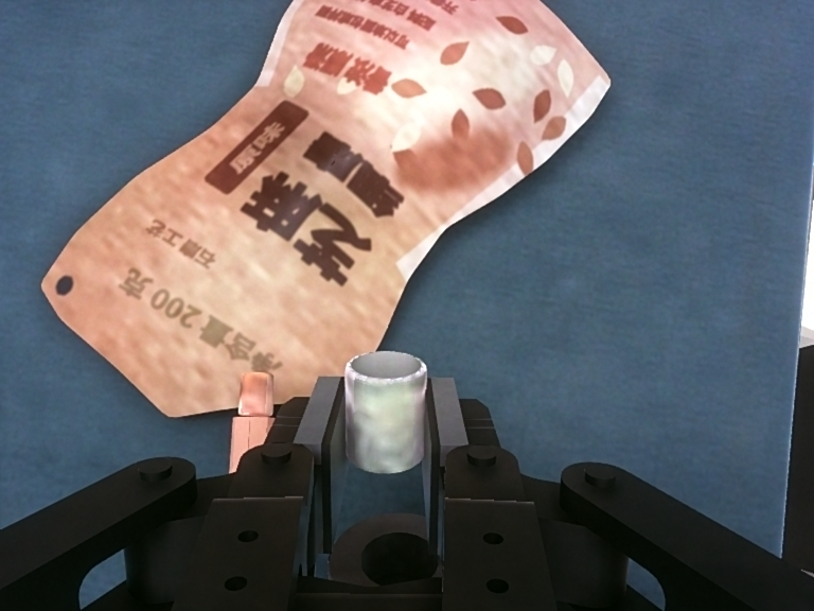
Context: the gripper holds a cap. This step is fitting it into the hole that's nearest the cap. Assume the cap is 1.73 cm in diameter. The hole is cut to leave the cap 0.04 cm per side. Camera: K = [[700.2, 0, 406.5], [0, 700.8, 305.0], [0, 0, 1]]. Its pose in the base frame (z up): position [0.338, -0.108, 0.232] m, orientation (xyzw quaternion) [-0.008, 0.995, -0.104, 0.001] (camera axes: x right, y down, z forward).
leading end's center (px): [385, 454]
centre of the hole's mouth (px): [399, 559]
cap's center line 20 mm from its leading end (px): [386, 371]
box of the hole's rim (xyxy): [360, 532, 438, 588]
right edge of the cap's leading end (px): [424, 455]
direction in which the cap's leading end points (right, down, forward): [-0.02, 0.95, 0.30]
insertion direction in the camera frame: [-0.01, 0.92, 0.39]
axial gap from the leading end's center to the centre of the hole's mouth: 27.6 mm
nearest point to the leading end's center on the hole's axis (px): [400, 460]
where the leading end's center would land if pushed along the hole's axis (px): [384, 552]
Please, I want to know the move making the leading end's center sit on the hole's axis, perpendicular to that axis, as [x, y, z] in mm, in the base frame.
[-3.5, 1.2, 1.7]
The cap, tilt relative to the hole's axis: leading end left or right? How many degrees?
left, 0.5°
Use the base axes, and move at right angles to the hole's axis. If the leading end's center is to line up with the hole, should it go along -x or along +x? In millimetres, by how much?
-x, 3.5 mm
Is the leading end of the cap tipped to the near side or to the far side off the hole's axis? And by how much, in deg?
near side, 5.5°
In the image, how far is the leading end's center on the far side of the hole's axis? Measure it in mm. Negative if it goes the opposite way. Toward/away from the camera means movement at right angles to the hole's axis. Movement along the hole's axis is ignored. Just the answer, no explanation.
2.2
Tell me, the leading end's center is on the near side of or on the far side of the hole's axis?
far side
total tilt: 5.6°
